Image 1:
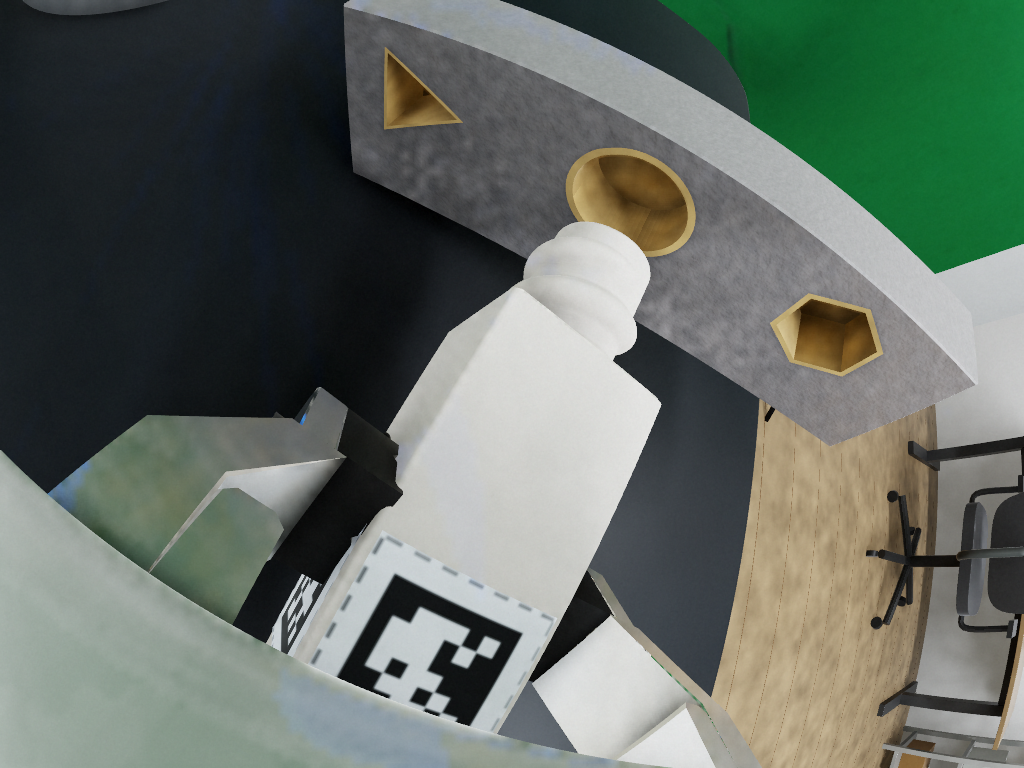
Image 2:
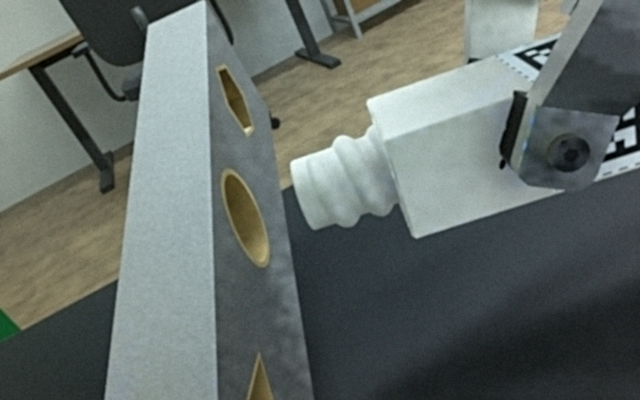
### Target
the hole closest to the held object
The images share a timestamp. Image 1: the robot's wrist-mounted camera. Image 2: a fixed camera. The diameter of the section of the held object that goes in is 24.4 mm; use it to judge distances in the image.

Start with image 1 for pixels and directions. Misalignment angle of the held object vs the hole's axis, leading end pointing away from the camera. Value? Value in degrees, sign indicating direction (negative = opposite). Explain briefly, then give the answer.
If it were straight, the held object would be seen about 49° from end-on
It's seen about 53° from end-on
Its tail end leans 53 - 49 = 4° away from the camera, so its leading end points toward the camera
Answer: -4
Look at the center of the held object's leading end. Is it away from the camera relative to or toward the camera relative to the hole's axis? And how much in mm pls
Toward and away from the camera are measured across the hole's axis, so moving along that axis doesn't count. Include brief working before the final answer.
Image 1: leading end at (602, 258), hole at (628, 205)
Image 2: leading end at (302, 196), hole at (246, 217)
Let g be the gap along the axis, d the offset away from image 1's camera, and s the offset to the right in image 1
s ≈ 0.4 mm
In image 1 it looks 11.6 mm out along the axis: 0.67 g + 0.75 d = 11.6
In image 2 it looks 16.3 mm out along the axis: 0.96 g + 0.22 d + 0.2 s = 16.3
Solving: g = 16.8 mm, d = 0.5 mm
Answer: Away, 0.5 mm
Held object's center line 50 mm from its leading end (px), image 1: (476, 491)
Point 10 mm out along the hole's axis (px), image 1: (613, 234)
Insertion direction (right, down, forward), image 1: [0.45, -0.80, 0.40]
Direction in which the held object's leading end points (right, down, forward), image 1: [0.46, -0.82, 0.33]
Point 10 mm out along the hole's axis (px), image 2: (279, 204)
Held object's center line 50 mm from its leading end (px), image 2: (478, 137)
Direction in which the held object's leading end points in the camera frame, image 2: [-0.94, 0.31, 0.10]
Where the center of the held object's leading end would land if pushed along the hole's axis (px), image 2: (247, 217)
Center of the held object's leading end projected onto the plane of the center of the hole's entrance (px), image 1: (629, 207)
